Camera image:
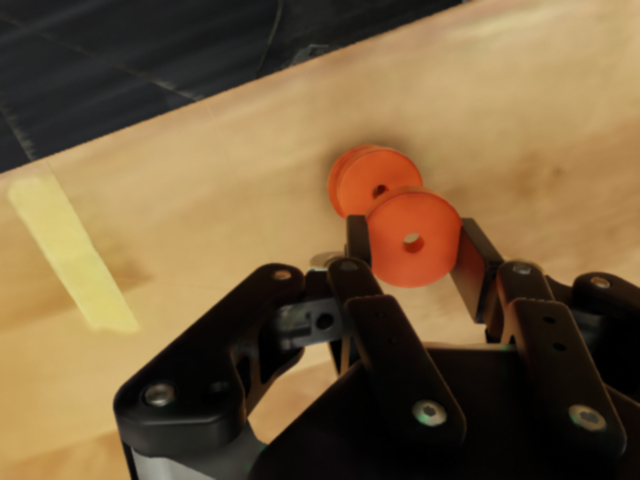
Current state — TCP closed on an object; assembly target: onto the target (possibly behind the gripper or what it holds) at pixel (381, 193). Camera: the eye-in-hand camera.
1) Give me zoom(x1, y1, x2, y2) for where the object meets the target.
zoom(310, 140, 490, 320)
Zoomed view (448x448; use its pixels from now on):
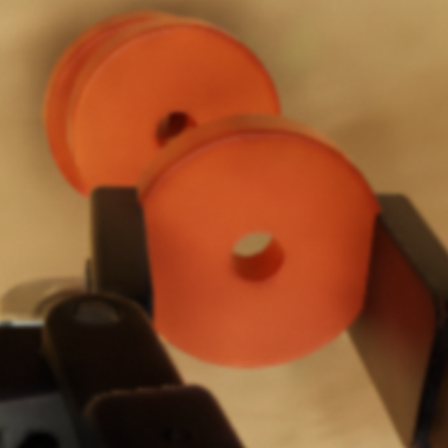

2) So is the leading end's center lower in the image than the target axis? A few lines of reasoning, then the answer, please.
Leading end at (244, 230), target at (177, 132)
Gap along the axis ≈ 30.3 mm
Pushed straight on, it lands at (203, 172)
Its miss has a component of 41.3 px toward the bottom of the picture
Scale that way ≈ 5.55 px/mm
Offset = 41.3 / 5.55 = 7.4 mm
So: Yes

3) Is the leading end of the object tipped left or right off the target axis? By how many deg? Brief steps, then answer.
Leading end at (244, 230)
10 mm back along its center line: (255, 255)
If it were straight, that would be at (261, 253)
The difference has a component of 6.2 px left
At about 6.94 px/mm, that's 6.2 / 6.94 = 0.9 mm
Its back end leans asin(0.9 / 10) = 5° that way, so its leading end points right
So: 5° right

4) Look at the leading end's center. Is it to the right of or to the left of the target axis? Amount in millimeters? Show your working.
Leading end at (244, 230), target at (177, 132)
Gap along the axis ≈ 30.3 mm
Pushed straight on, it lands at (203, 172)
Its miss has a component of 28.3 px right
Scale that way ≈ 5.68 px/mm
Offset = 28.3 / 5.68 = 5.0 mm
So: 5.0 mm right
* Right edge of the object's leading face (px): (368, 231)
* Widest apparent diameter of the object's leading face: 249 px
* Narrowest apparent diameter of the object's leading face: 225 px
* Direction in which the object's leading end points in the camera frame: [0.03, -0.37, 0.93]
